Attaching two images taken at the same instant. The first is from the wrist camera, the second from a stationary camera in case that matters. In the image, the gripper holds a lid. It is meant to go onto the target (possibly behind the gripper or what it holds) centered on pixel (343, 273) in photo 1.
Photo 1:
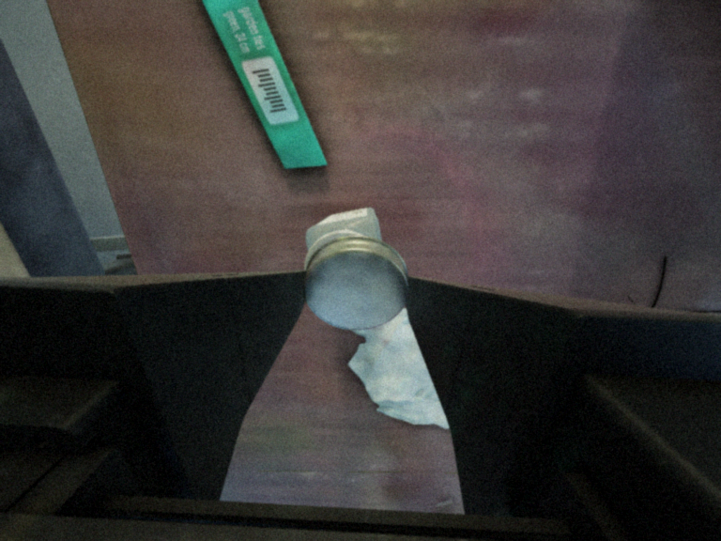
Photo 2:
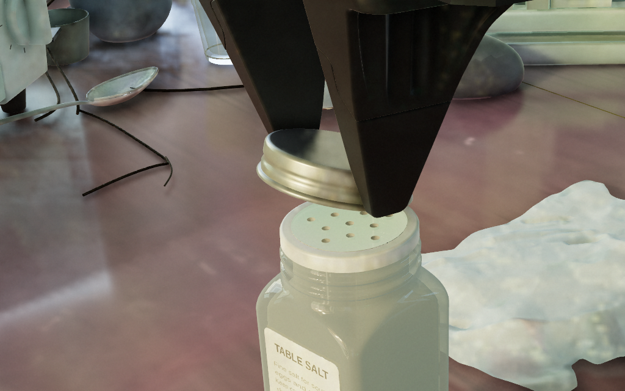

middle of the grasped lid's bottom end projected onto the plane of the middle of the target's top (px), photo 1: (357, 273)
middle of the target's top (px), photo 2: (349, 222)
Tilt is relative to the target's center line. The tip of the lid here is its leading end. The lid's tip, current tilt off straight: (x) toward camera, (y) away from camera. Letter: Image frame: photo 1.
x
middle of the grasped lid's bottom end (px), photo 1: (356, 279)
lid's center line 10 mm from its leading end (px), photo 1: (356, 294)
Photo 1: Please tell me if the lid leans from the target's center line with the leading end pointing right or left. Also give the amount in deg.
3° left
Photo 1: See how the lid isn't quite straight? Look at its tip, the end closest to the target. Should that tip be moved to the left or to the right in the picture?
Right
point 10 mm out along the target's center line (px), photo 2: (347, 190)
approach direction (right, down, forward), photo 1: [0.02, -0.31, 0.95]
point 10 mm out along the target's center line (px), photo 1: (341, 280)
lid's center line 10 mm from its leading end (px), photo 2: (340, 151)
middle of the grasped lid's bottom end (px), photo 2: (334, 185)
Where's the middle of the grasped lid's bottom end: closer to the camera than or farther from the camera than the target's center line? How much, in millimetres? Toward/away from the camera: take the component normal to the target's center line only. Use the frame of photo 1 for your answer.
1.4 mm closer
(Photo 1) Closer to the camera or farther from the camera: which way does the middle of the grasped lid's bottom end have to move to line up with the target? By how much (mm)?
1.4 mm farther
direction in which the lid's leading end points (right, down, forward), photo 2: [-0.17, 0.94, 0.29]
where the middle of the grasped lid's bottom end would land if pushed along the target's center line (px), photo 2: (335, 214)
